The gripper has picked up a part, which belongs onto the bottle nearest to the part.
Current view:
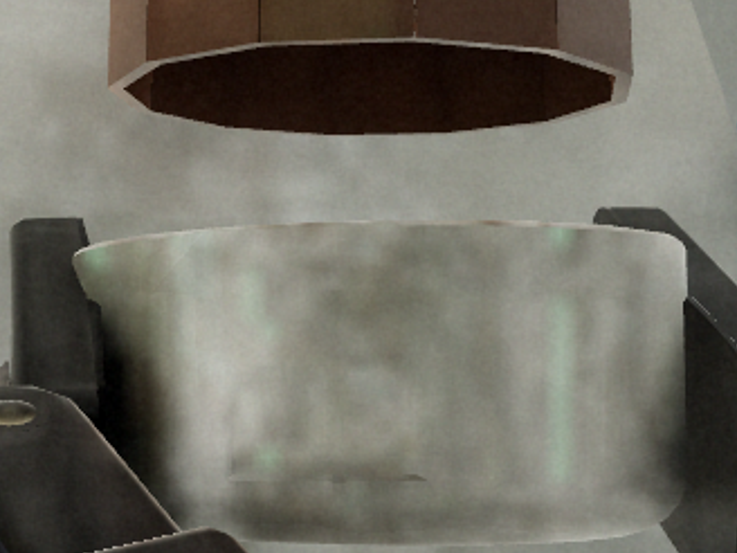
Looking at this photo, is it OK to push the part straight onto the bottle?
Yes. It's lined up and straight, so slide it straight on.
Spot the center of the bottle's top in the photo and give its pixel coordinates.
(364, 96)
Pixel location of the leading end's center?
(368, 252)
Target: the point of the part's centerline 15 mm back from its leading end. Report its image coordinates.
(375, 420)
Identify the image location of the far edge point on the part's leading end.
(368, 275)
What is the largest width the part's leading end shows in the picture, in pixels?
610
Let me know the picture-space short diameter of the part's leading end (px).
55
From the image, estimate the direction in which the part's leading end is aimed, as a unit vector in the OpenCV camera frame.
[0.00, -0.98, 0.20]
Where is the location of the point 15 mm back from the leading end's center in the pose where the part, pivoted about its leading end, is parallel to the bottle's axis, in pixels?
(370, 420)
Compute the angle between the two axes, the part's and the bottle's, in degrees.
2
